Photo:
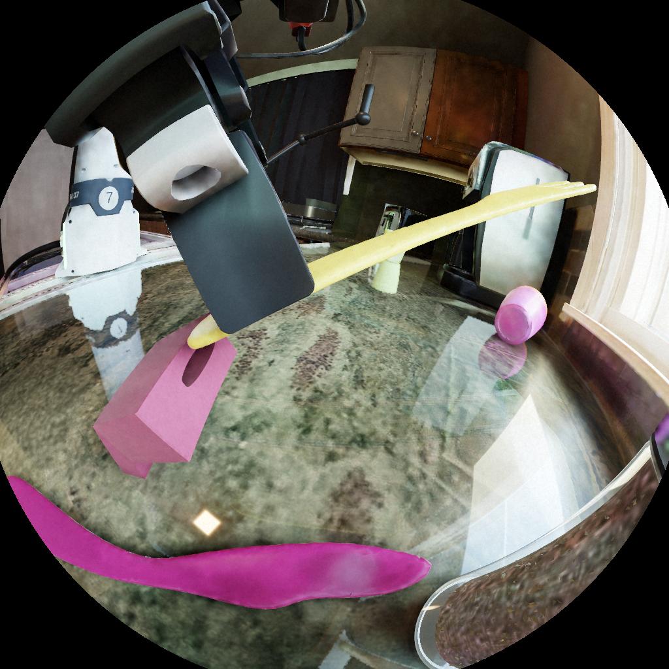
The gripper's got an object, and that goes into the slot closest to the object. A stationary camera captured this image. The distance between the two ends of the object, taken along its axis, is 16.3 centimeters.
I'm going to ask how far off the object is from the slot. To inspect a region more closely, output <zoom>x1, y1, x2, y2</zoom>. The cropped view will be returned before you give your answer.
<zoom>70, 150, 420, 500</zoom>
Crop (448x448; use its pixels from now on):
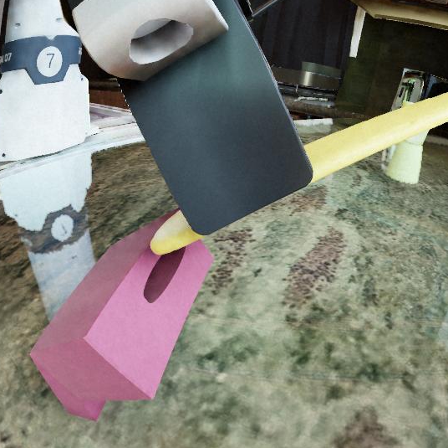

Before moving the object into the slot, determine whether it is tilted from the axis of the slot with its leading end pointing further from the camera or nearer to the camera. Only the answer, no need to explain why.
Nearer

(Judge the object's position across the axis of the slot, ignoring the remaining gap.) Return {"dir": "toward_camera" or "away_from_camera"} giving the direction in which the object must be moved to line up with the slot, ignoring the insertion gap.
{"dir": "away_from_camera"}

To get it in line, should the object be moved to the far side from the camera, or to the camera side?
To the far side from the camera, 2 mm.

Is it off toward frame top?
Yes

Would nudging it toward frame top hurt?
Yes

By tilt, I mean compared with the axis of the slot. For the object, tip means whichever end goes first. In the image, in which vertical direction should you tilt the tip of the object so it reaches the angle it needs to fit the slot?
Up

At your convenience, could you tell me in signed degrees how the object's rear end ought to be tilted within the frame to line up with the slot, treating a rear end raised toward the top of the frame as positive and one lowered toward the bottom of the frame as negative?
-3°
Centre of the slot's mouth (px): [166, 267]
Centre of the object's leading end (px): [155, 240]
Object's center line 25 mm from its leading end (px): [242, 192]
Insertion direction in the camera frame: [-0.93, 0.33, 0.19]
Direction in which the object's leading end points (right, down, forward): [-0.91, 0.40, 0.08]
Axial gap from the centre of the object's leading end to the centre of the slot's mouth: 3 mm
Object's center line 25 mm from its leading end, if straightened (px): [239, 200]
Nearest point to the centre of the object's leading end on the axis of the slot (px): [173, 264]
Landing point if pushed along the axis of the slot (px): [148, 243]
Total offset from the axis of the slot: 8 mm
